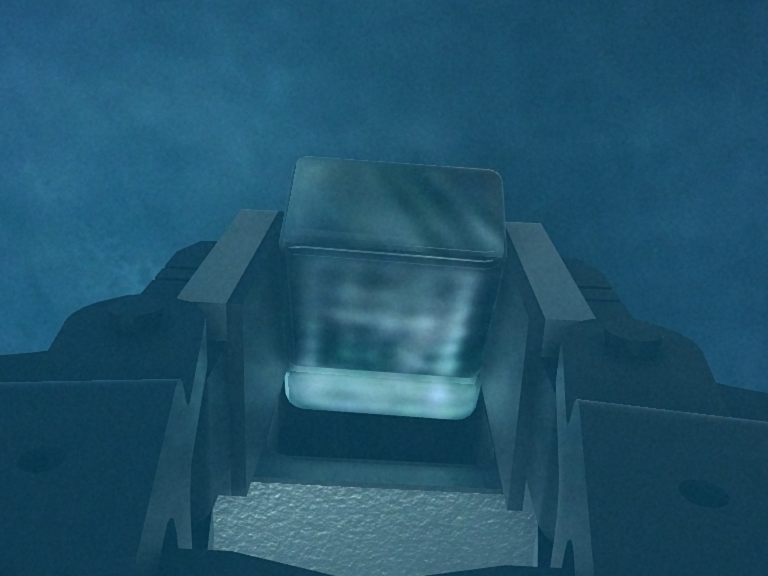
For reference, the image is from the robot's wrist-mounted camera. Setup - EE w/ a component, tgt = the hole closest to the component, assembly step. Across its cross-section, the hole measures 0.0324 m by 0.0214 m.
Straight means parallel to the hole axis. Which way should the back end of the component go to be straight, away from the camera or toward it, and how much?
Away from the camera, 29 degrees.

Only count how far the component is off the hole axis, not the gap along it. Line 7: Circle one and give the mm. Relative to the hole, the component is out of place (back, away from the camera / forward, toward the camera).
Back, away from the camera, 4.2 mm

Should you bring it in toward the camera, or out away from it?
In toward the camera

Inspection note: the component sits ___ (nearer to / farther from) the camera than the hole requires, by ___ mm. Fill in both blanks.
Farther from, 4.2 mm

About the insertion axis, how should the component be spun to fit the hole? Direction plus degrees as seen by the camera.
CCW 2°
